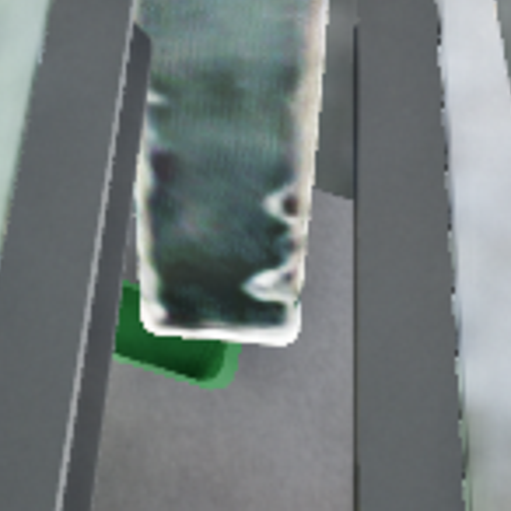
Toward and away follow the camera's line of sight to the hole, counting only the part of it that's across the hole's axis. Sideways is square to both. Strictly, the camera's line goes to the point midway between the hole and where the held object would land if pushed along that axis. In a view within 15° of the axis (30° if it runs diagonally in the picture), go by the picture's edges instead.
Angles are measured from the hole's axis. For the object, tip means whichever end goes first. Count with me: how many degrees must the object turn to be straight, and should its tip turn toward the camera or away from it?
6.3 degrees, toward the camera.
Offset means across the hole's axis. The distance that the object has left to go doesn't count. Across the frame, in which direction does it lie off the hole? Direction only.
right
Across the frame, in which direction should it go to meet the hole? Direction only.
left
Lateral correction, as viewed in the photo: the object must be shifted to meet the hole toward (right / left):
Left
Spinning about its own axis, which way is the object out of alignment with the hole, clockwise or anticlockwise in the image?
It's out anticlockwise.
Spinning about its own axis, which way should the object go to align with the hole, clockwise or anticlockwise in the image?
It should go clockwise.
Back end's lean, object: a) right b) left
b
